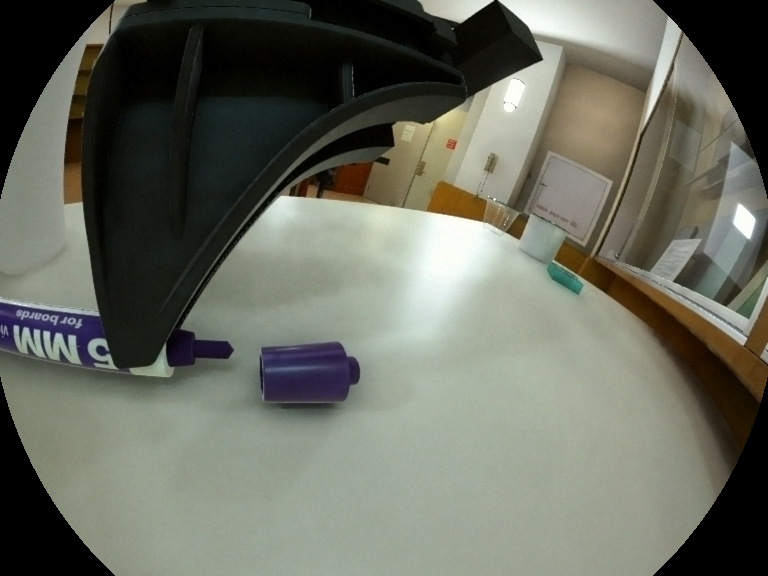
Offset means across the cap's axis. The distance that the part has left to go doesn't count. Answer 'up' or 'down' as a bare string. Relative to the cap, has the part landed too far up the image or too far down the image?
up
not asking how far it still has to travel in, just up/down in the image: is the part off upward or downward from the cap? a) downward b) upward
b
